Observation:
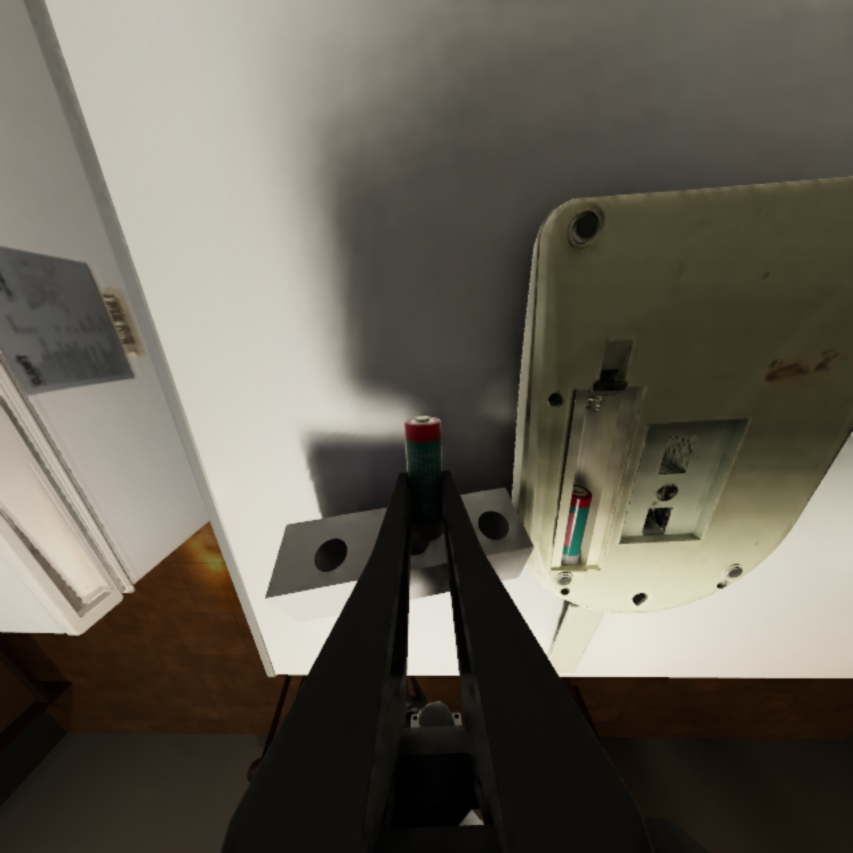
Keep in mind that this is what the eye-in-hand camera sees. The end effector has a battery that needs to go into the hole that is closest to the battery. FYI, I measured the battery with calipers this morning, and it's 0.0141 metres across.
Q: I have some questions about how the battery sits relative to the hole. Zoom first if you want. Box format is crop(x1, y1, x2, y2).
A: crop(330, 420, 540, 630)
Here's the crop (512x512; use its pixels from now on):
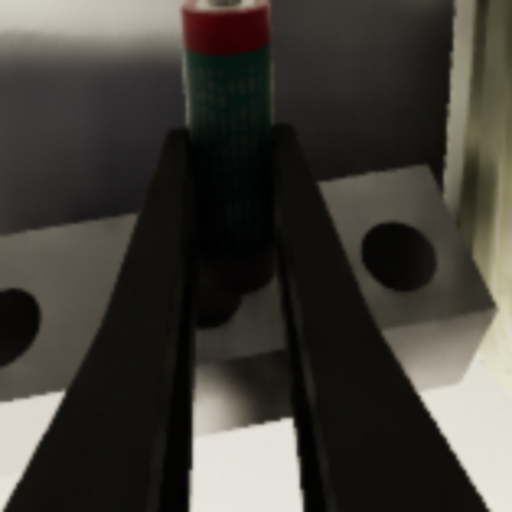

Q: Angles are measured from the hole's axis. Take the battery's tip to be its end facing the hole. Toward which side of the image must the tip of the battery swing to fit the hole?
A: Right

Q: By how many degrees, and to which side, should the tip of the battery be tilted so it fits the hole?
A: 4° to the right

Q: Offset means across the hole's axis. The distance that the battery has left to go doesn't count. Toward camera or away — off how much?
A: 7.2 mm toward the camera.

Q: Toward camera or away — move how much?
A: 7.2 mm away from the camera.

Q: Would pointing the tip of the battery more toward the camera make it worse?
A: Yes

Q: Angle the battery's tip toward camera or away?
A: away
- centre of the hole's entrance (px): (205, 290)
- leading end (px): (238, 269)
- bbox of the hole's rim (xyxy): [167, 254, 243, 329]
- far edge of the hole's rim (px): (201, 254)
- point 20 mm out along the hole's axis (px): (197, 240)
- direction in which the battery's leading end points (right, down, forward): [0.04, 0.96, 0.28]
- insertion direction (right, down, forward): [0.05, 0.76, 0.65]
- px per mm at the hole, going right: 4.9
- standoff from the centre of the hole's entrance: 20.7 mm
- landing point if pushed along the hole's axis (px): (242, 319)
